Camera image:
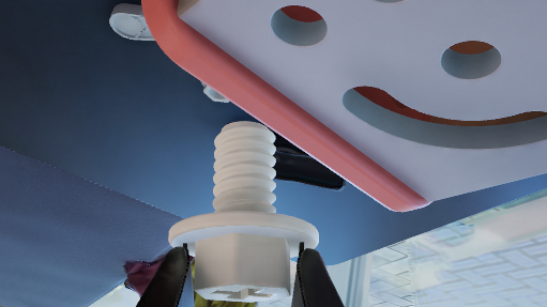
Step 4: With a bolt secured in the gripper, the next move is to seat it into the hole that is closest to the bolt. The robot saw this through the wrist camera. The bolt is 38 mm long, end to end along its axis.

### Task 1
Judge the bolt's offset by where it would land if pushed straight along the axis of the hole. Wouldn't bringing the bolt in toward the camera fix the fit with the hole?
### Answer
No

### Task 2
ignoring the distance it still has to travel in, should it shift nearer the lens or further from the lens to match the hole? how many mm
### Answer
further from the lens, 4 mm

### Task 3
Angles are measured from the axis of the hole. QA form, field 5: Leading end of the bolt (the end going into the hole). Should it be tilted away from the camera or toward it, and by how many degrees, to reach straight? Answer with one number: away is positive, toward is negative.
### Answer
6.1°

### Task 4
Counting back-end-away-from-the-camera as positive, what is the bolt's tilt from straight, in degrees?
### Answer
6.1 degrees

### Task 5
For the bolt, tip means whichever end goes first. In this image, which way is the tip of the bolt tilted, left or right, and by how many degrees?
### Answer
Left, 11.6 degrees

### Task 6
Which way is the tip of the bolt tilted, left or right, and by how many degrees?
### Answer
Left, 11.6 degrees

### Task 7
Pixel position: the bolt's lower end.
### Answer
(247, 131)

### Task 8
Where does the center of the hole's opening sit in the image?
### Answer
(298, 26)

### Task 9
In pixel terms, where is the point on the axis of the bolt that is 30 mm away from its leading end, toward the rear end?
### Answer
(245, 256)

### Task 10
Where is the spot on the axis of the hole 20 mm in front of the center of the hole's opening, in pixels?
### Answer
(285, 86)

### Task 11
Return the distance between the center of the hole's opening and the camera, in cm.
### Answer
17.0 cm

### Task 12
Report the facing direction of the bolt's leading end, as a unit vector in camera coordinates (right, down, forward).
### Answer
[0.00, -0.94, 0.34]

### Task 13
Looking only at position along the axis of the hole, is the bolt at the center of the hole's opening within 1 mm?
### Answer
No

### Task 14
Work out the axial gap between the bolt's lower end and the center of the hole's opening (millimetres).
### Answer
38 mm

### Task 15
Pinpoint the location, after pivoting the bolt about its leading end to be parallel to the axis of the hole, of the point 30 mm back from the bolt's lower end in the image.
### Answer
(218, 248)

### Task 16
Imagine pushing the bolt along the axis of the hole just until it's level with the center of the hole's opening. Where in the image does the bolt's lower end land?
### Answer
(276, 10)

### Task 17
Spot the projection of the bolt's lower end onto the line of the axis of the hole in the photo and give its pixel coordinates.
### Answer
(272, 146)

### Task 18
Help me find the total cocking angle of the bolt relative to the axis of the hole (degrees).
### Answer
13.1°
